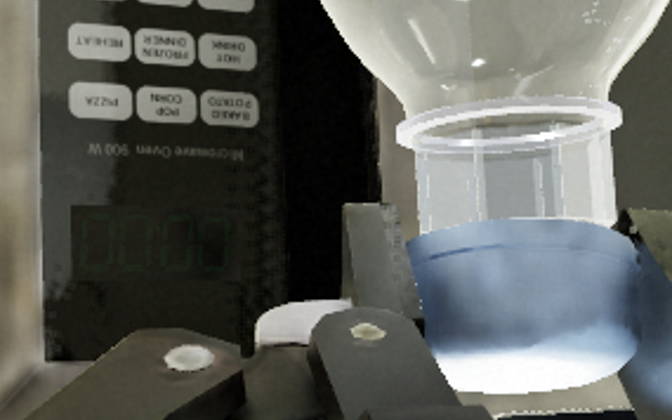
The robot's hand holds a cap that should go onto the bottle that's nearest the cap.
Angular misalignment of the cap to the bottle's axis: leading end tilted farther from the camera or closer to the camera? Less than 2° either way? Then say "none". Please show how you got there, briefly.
If it were straight, the cap would be seen about 84° from end-on
It's seen about 72° from end-on
Its back end leans 84 - 72 = 12° closer to the camera, so its leading end points farther from the camera
Answer: Farther
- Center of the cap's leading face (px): [509, 256]
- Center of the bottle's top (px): [514, 232]
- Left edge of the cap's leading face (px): [389, 262]
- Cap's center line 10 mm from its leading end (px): [513, 327]
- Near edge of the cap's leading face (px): [506, 214]
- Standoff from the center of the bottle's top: 3.1 mm
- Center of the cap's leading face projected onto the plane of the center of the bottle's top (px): [508, 233]
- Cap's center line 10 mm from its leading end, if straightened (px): [513, 330]
